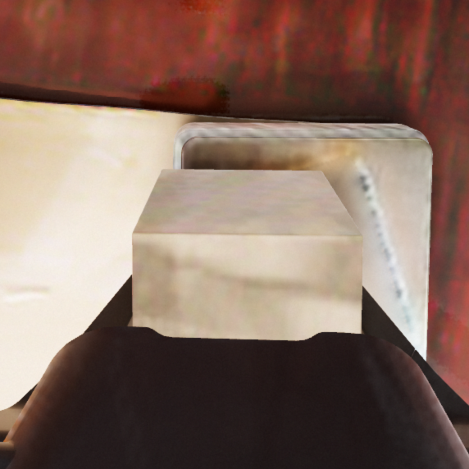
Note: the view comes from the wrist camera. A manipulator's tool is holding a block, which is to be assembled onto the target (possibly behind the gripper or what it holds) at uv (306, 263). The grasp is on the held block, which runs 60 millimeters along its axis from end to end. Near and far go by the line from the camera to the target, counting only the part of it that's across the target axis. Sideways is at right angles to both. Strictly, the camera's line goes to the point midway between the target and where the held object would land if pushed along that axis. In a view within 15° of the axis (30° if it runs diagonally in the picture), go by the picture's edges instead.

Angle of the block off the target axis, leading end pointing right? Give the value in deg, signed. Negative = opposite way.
4
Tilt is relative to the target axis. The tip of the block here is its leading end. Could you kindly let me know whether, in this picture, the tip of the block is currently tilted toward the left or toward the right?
The tip is tilted toward the right.
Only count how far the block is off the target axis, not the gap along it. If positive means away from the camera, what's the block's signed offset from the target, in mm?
-20.1 mm
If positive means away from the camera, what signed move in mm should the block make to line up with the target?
+20.1 mm
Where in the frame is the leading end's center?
(240, 247)
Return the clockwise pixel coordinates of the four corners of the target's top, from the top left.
(180, 136), (434, 138), (427, 384), (177, 389)
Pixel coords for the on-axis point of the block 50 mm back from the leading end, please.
(245, 324)
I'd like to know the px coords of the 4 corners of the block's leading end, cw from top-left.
(161, 168), (322, 170), (319, 326), (161, 323)
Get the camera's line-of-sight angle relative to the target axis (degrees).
27 degrees
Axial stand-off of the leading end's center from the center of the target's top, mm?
10.5 mm
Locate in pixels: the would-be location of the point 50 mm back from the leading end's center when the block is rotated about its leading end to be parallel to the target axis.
(258, 320)
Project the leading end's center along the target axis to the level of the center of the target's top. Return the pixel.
(238, 237)
